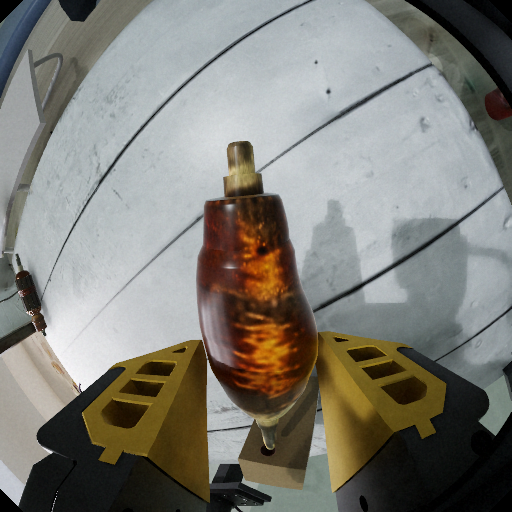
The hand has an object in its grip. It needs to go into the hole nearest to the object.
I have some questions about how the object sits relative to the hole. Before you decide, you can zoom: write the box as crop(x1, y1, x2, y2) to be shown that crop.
crop(220, 380, 320, 480)
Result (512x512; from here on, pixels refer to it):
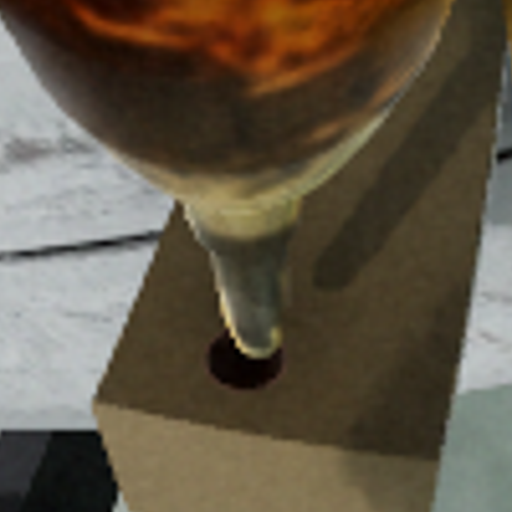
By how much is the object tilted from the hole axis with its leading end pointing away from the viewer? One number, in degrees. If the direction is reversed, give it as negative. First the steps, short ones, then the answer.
If it were straight, the object would be seen about 30° from end-on
It's seen about 27° from end-on
Its rear end leans 30 - 27 = 3° toward the viewer, so its leading end points away from the viewer
Answer: 3
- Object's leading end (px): (259, 339)
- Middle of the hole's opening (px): (245, 358)
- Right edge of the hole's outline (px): (284, 354)
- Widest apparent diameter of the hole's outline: 78 px
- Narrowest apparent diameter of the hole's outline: 61 px
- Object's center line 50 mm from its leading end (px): (225, 98)
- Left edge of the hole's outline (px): (206, 361)
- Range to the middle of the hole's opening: 16.0 cm
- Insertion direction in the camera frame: [0.09, 0.96, 0.25]
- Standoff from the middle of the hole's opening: 4.6 mm
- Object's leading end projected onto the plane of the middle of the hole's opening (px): (261, 356)
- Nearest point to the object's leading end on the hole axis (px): (243, 341)
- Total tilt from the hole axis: 3°
